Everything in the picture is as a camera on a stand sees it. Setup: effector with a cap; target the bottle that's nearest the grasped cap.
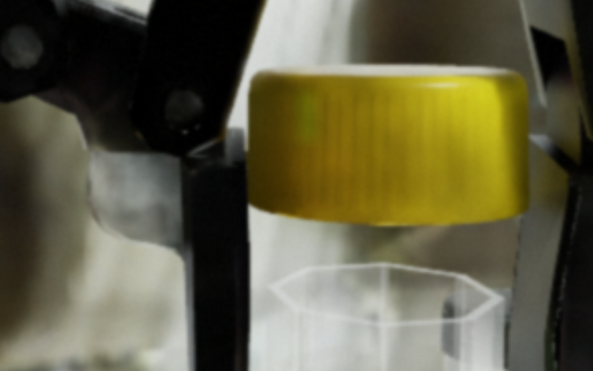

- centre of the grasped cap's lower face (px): (385, 203)
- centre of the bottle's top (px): (383, 291)
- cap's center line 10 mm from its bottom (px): (385, 124)
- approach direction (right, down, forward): [0.00, 1.00, 0.09]
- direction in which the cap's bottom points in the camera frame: [0.00, 1.00, 0.03]
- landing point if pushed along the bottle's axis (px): (383, 289)
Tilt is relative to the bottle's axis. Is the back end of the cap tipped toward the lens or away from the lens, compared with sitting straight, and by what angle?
Away from the lens, 3°
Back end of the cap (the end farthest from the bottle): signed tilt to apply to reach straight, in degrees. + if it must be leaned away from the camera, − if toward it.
-3°
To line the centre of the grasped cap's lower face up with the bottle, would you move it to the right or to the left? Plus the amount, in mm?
0 mm
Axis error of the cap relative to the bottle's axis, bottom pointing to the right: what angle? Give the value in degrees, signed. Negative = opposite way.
1
